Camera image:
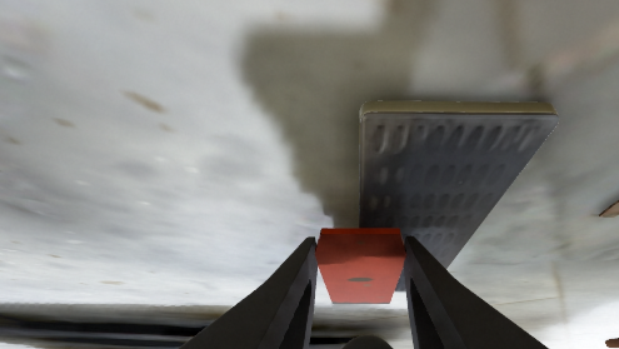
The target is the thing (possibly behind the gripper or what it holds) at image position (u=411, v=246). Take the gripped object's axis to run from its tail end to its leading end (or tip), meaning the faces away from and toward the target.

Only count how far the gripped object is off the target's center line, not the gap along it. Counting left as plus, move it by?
-24 mm

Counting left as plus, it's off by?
24 mm

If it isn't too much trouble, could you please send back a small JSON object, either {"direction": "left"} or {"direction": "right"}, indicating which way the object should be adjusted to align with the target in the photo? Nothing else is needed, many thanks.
{"direction": "right"}
